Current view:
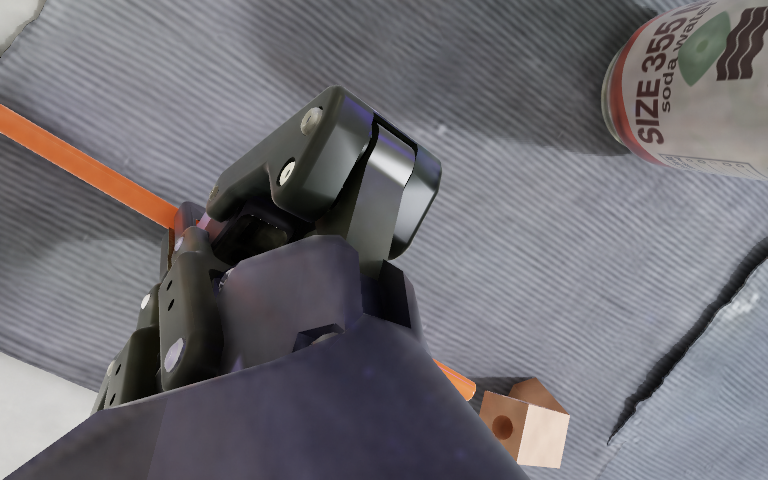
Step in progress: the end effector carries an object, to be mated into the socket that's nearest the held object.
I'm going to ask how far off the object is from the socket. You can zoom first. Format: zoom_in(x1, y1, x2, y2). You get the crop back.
zoom_in(420, 320, 580, 480)
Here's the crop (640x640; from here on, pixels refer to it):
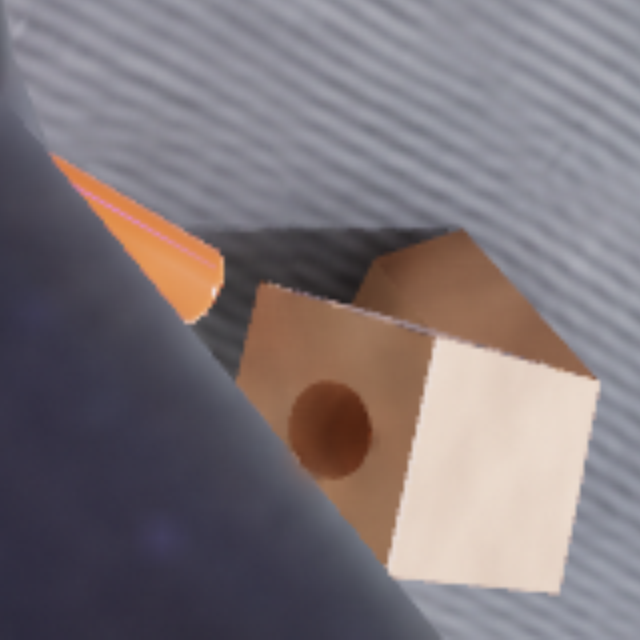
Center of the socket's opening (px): (329, 429)
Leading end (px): (199, 286)
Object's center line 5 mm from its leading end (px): (160, 263)
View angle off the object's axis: 62°
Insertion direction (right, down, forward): [0.67, 0.35, 0.65]
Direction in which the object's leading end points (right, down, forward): [0.83, 0.52, 0.19]
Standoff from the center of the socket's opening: 15.1 mm
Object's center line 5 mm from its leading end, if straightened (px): (172, 279)
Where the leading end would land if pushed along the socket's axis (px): (278, 307)

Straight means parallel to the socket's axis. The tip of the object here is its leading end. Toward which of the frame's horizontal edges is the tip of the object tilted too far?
Toward the bottom edge

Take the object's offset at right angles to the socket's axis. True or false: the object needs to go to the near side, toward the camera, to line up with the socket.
True

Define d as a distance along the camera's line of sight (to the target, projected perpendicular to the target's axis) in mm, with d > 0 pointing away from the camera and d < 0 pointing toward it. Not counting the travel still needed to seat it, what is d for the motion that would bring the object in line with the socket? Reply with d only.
-7.9

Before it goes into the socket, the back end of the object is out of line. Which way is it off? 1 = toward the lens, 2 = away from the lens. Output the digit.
2
